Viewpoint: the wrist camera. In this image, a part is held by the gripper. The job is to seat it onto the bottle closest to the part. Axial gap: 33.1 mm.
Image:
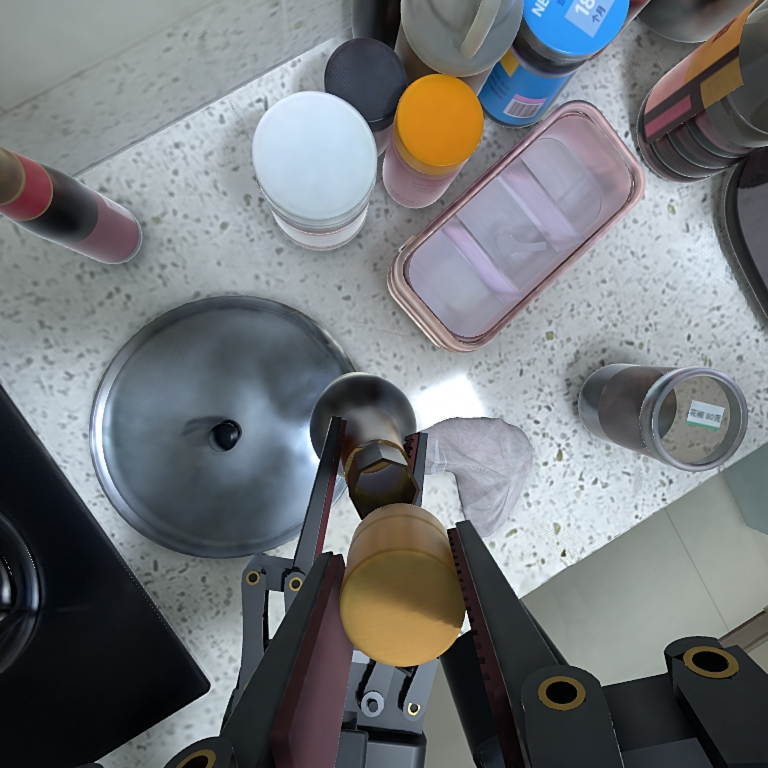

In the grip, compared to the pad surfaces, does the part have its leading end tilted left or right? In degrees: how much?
0 deg
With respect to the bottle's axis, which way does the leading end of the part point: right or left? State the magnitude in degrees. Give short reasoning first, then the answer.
Leading end at [400, 550]
30 mm back along its center line: [402, 605]
If it were straight, that would be at [416, 599]
The difference has a component of 15.4 px left
At about 3.78 px/mm, that's 15.4 / 3.78 = 4.1 mm
Its rear end leans asin(4.1 / 30) = 8° that way, so its leading end points right
So: 8 deg right
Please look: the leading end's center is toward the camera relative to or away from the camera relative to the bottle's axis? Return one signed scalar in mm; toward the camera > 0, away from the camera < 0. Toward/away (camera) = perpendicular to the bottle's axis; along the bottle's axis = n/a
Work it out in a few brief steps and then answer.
Leading end at [400, 550], bottle at [384, 492]
Gap along the axis ≈ 33.1 mm
Pushed straight on, it lands at [389, 514]
Its miss has a component of 22.5 px away from the camera
Scale that way ≈ 2.44 px/mm
Offset = 22.5 / 2.44 = 9.2 mm
So: -9.2
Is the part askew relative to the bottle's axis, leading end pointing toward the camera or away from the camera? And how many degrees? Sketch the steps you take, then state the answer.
If it were straight, the part would be seen about 25° from end-on
It's seen about 27° from end-on
Its rear end leans 27 - 25 = 2° away from the camera, so its leading end points toward the camera
So: 2 deg toward
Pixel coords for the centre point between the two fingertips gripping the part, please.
[402, 576]
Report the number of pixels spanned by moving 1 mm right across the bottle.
2.5
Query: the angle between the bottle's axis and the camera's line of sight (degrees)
19
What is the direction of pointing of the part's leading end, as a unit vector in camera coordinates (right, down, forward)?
[0.02, -0.14, 0.99]
